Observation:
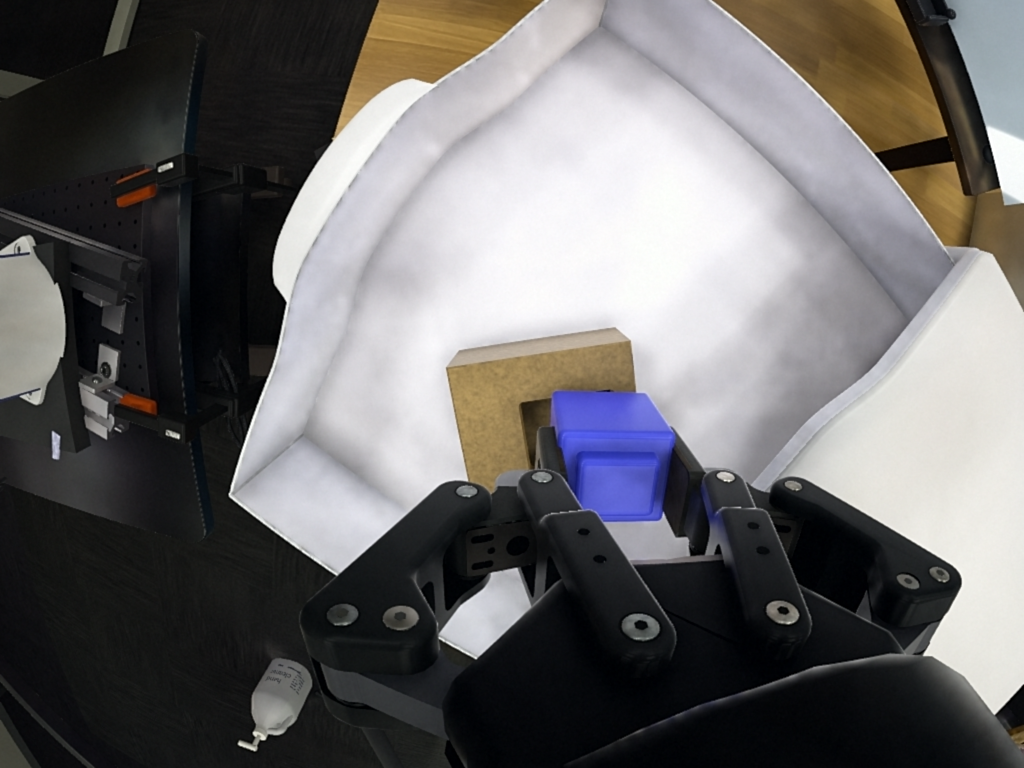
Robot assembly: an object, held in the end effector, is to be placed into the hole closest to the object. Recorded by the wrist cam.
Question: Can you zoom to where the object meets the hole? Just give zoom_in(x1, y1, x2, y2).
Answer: zoom_in(470, 310, 710, 550)
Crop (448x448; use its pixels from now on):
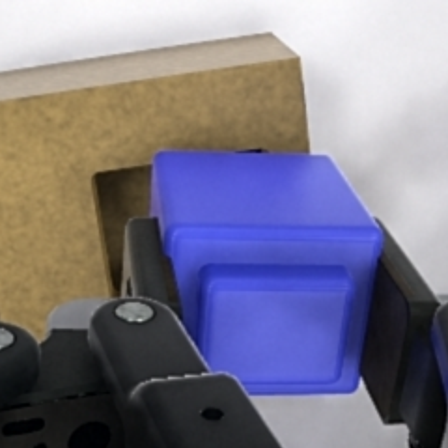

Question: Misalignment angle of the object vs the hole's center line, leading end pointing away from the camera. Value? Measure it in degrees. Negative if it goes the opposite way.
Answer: -4

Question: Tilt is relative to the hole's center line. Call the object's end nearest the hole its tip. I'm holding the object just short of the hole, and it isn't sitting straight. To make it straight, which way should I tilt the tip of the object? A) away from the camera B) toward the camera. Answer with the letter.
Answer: A

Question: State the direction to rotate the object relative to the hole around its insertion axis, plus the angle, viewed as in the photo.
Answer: counterclockwise, 10°

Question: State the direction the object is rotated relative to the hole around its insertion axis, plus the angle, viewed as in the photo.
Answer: clockwise, 10°

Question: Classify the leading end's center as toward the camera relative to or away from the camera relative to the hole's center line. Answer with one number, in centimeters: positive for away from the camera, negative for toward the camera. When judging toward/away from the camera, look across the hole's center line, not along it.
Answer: -0.05

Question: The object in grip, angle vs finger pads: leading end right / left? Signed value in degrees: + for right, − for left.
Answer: 1

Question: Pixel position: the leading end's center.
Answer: (237, 225)

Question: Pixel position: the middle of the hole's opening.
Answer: (190, 235)

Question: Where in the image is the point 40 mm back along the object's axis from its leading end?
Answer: (269, 320)

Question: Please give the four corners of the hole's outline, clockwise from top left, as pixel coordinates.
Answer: (89, 172), (270, 146), (284, 294), (113, 319)

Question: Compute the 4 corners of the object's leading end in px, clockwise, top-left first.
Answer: (153, 147), (332, 152), (315, 295), (145, 294)

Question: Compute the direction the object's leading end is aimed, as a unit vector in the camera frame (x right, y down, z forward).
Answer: [0.02, -0.31, 0.95]

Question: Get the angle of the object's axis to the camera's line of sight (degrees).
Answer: 24 degrees

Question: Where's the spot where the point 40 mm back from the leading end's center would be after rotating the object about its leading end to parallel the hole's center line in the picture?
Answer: (267, 306)

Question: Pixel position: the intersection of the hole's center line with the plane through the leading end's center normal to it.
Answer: (191, 241)

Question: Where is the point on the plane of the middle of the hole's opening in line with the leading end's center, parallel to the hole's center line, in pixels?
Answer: (236, 219)
